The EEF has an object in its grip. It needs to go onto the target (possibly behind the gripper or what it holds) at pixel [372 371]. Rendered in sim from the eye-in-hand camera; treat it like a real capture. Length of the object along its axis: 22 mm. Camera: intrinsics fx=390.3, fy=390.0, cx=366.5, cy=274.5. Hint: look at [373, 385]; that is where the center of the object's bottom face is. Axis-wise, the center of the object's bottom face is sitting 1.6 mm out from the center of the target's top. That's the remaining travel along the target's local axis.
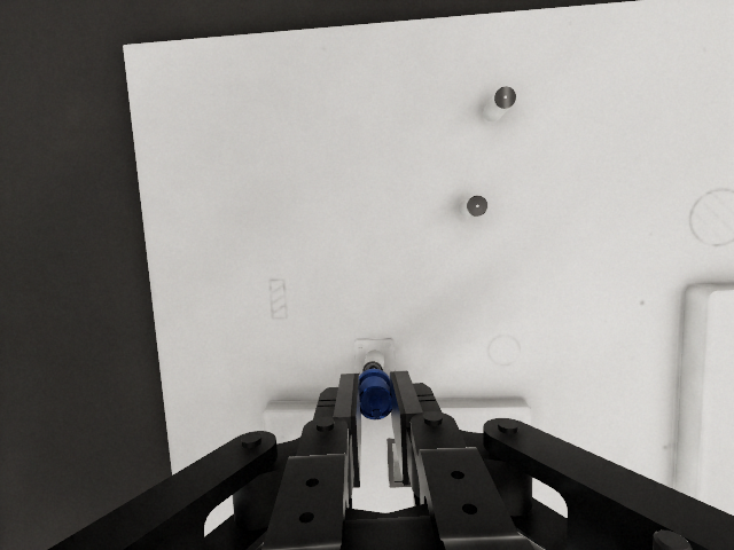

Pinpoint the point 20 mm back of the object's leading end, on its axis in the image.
[375, 410]
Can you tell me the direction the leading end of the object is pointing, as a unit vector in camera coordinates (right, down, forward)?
[-0.02, -0.17, 0.98]
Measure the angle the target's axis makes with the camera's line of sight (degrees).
21°
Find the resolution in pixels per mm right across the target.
2.5
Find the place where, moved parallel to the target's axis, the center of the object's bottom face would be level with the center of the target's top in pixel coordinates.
[373, 383]
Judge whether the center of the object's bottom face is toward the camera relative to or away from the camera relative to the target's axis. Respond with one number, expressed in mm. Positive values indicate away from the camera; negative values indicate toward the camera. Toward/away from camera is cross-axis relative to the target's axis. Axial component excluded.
5
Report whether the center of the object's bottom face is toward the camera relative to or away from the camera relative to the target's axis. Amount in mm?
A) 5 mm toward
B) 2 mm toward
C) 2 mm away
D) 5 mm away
D
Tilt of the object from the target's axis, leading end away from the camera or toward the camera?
Toward
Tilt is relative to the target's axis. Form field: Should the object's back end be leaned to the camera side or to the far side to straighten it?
The back end should be leaned 2° to the camera side.
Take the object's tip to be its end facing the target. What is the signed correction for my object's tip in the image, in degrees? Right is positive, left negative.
5°
